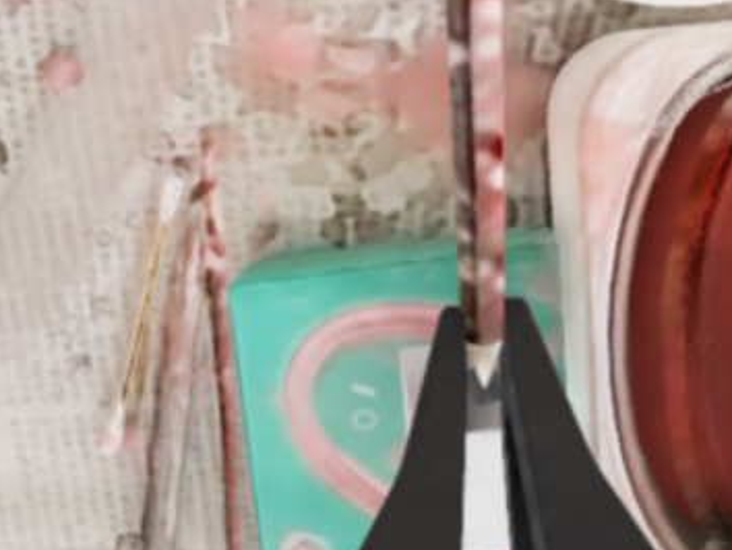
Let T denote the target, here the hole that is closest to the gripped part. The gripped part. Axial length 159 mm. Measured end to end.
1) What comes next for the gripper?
Swing the gripped part's rear end 5° towards the camera, pivoting on its leading end. Shift the gripped part 0.006 m away from the camera. Then push it straight in.

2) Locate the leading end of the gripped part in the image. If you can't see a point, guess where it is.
(484, 386)

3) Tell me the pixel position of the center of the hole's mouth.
(482, 385)

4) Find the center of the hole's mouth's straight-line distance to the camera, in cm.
15.8 cm

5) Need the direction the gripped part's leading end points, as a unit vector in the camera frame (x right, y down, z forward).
[0.06, 0.81, 0.59]

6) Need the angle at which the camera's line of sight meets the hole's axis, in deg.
40

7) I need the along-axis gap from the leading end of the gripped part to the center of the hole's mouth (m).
0.007

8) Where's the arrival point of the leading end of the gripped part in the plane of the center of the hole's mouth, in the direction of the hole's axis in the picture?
(484, 414)

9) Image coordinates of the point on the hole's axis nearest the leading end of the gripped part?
(483, 357)
